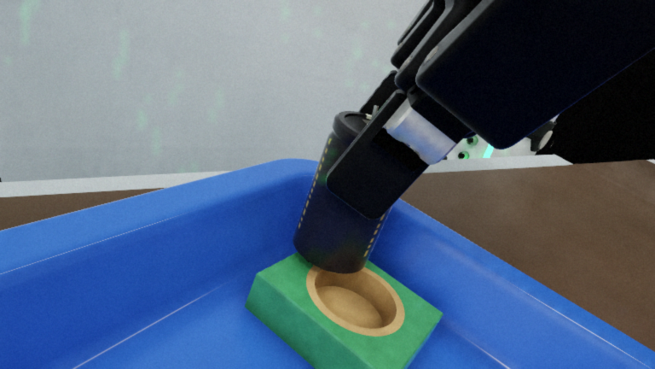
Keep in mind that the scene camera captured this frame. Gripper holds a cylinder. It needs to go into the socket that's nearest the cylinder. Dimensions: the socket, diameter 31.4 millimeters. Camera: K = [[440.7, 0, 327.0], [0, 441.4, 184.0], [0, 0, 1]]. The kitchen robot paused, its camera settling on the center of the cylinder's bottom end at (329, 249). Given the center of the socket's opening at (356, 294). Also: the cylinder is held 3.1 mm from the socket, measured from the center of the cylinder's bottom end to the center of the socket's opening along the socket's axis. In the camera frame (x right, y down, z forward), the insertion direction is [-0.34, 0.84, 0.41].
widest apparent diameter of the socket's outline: 89 px
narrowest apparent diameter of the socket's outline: 52 px
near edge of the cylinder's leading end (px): (317, 269)
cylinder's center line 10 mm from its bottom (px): (337, 228)
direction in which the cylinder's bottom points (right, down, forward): [-0.32, 0.85, 0.42]
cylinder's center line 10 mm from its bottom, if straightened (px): (338, 228)
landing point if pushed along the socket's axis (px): (326, 255)

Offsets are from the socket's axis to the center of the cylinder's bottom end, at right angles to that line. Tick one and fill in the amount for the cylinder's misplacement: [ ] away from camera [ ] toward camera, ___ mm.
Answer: Away from camera, 14.4 mm

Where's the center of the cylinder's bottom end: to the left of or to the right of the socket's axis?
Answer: left

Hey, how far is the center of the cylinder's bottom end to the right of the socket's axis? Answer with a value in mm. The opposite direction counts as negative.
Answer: -16.1

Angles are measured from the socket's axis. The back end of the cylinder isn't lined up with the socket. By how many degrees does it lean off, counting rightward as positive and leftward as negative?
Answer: -2°

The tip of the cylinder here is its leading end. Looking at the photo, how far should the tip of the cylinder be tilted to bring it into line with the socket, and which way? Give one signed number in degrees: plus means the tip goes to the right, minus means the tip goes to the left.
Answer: -2°
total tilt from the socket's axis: 2°
